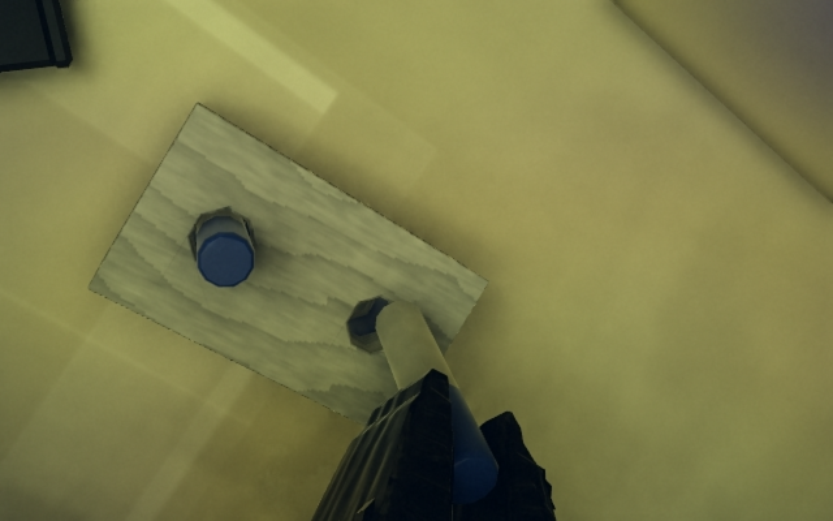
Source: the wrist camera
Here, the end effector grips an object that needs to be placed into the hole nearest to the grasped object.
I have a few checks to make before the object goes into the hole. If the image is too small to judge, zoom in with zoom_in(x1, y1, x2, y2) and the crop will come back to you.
zoom_in(310, 230, 470, 390)
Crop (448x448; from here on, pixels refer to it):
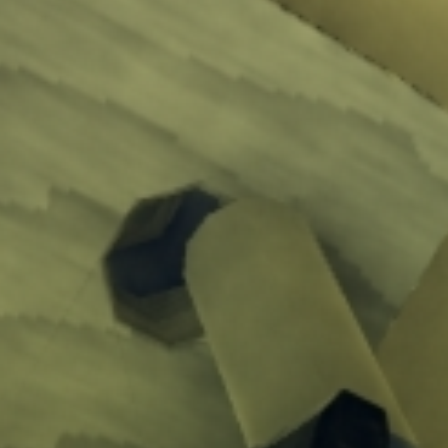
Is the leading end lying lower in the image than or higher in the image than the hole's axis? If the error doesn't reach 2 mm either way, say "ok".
ok
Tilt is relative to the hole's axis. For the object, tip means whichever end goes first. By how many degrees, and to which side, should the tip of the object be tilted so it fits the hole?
2° to the left
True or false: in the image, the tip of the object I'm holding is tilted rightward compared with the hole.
True
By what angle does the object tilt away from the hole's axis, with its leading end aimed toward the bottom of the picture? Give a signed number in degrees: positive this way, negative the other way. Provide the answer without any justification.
-13
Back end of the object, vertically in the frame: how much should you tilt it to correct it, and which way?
13°, up
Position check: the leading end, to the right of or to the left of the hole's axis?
Right
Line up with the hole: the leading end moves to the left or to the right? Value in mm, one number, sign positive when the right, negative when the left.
-3.6
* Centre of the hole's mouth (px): [186, 268]
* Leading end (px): [249, 256]
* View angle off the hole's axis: 21 degrees
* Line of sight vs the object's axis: 32 degrees
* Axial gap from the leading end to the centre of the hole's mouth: 2.9 mm
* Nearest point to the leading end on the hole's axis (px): [196, 281]
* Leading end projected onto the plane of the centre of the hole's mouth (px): [238, 244]
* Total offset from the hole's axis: 3.8 mm
